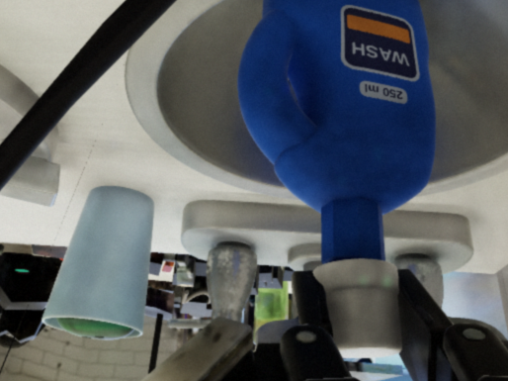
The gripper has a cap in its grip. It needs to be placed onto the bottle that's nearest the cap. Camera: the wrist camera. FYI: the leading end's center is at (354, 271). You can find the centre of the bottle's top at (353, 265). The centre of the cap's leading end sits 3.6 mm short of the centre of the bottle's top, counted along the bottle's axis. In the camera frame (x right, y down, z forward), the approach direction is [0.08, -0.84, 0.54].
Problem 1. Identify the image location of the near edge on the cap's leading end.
(353, 258)

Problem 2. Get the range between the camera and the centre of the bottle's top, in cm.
17.5 cm

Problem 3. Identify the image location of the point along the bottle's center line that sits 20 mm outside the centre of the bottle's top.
(356, 332)

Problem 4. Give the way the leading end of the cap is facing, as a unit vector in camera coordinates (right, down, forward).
[0.00, -0.84, 0.54]

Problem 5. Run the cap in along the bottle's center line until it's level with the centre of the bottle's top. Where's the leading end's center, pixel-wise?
(353, 259)

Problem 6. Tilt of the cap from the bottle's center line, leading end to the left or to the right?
left

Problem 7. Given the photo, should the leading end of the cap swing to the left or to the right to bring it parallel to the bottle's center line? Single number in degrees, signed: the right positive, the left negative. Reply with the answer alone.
4

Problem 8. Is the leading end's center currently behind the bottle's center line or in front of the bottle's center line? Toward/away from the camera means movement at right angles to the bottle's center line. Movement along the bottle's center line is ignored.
in front

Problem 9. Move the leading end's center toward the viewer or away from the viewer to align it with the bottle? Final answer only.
away
